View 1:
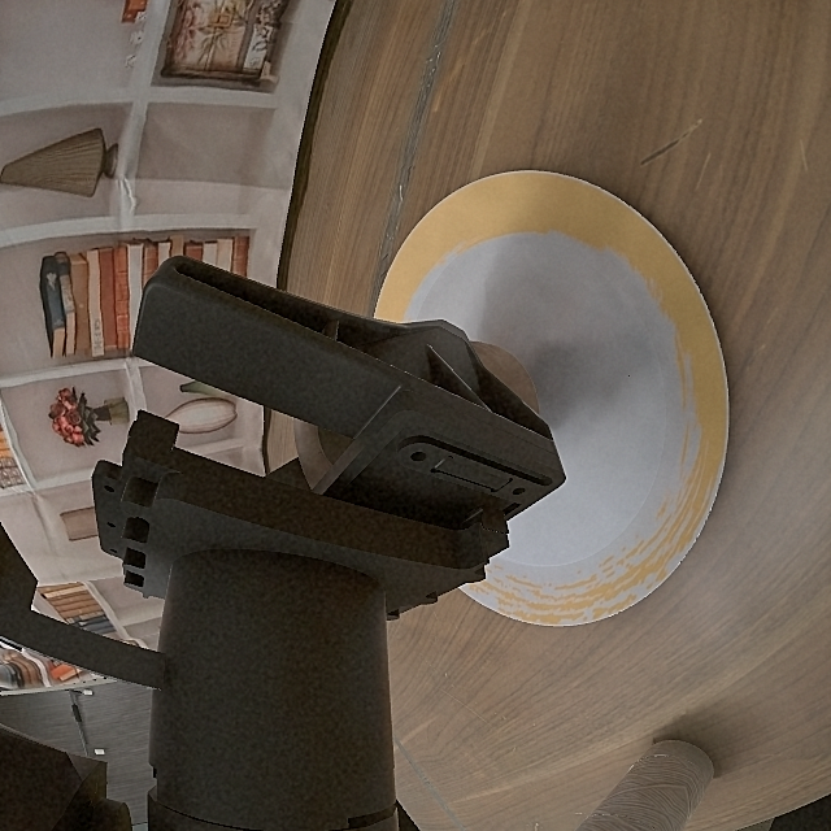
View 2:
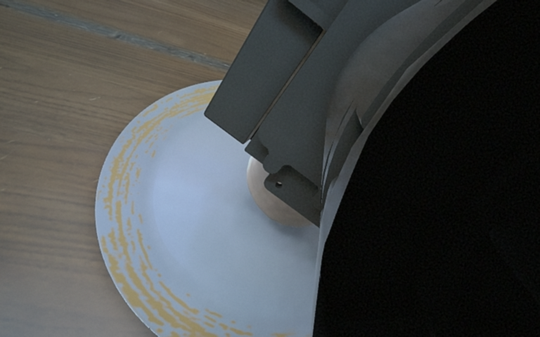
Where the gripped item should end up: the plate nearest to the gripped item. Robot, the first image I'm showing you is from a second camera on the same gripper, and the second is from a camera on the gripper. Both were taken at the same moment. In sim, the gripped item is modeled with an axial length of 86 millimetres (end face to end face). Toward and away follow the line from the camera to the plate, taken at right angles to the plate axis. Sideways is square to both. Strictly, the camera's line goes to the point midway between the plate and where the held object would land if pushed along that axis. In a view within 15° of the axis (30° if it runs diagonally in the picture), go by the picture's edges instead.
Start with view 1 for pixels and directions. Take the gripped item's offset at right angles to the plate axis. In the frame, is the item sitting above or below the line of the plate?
Below
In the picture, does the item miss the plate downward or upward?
It misses downward in the picture.
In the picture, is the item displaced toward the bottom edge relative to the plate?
Yes
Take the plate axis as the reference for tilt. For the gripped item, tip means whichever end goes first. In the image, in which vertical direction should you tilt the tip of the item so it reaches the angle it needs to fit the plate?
Up
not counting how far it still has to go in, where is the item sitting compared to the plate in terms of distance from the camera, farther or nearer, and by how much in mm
nearer, 11.7 mm
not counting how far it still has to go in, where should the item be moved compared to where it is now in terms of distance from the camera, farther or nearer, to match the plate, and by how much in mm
farther, 11.7 mm
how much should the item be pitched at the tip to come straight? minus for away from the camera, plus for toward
+11°
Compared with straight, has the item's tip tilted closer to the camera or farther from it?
Farther from the camera.
